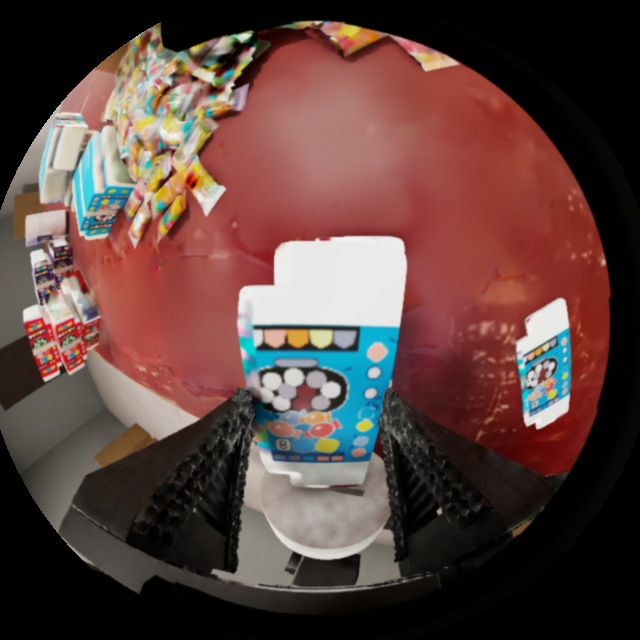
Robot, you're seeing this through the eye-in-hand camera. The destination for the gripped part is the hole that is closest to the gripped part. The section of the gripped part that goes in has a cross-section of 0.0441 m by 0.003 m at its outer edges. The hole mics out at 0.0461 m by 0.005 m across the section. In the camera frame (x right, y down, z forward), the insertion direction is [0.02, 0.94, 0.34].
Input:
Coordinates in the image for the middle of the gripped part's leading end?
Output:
(327, 485)

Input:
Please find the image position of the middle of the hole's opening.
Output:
(327, 486)

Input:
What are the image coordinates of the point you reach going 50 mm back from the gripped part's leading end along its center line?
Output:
(331, 435)

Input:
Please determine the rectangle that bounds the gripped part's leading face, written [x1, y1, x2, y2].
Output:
[294, 482, 359, 486]

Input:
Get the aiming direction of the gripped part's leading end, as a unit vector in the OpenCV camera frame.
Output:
[-0.03, 0.94, 0.33]

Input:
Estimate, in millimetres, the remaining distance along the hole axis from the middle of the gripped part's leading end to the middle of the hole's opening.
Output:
2.6 mm

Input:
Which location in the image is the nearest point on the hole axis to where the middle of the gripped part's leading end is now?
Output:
(327, 484)

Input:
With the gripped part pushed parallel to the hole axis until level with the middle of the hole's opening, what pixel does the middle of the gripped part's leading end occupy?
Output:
(327, 487)

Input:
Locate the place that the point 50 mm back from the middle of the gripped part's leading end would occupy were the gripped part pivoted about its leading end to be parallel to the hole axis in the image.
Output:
(327, 436)

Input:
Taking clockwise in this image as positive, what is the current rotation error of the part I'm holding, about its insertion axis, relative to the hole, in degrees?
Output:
-18.1°

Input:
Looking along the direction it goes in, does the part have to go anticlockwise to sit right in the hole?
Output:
No

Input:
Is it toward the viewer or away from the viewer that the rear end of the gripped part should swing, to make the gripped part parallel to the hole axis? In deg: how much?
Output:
Toward, 0.9°

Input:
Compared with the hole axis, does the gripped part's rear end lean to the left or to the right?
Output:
Right

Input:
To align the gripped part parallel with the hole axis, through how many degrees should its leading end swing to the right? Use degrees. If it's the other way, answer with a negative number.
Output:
2.5

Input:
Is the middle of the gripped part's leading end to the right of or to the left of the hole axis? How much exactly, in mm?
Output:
Left, 0.5 mm

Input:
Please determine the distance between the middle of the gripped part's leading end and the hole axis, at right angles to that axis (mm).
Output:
0.9 mm
